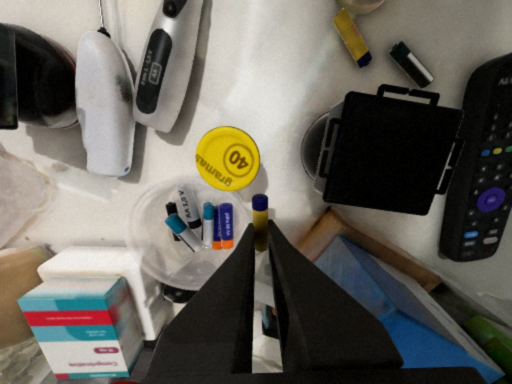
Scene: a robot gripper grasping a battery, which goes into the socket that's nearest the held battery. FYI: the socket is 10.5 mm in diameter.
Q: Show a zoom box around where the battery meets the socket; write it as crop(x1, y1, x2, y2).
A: crop(220, 200, 320, 300)
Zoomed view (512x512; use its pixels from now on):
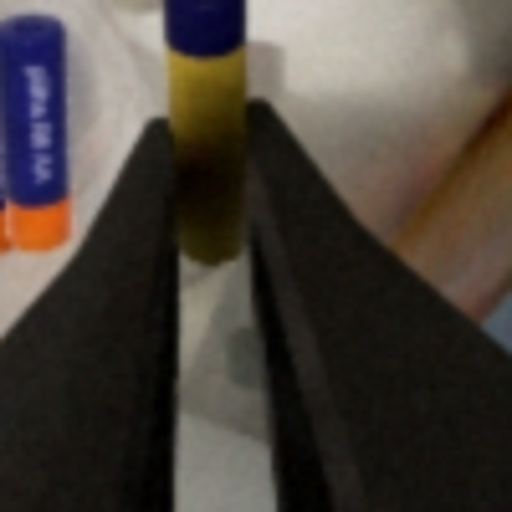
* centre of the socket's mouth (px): (254, 357)
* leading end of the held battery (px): (212, 240)
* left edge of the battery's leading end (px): (176, 240)
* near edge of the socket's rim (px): (255, 391)
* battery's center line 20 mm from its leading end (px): (208, 127)
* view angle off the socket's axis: 32°
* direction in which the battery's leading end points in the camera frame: [0.04, 0.87, 0.49]
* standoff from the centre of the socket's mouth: 28.1 mm
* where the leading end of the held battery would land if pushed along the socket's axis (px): (215, 360)

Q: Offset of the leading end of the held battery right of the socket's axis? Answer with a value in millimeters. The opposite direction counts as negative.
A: -6.1

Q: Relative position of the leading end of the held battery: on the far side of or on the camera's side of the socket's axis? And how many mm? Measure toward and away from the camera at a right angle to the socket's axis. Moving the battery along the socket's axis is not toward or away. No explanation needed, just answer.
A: 0.5 mm to the camera's side

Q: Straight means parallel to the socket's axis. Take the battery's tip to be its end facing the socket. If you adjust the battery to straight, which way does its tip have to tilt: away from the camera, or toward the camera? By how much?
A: Away from the camera, 4 degrees

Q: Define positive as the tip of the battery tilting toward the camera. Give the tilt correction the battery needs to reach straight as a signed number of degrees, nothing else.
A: -4
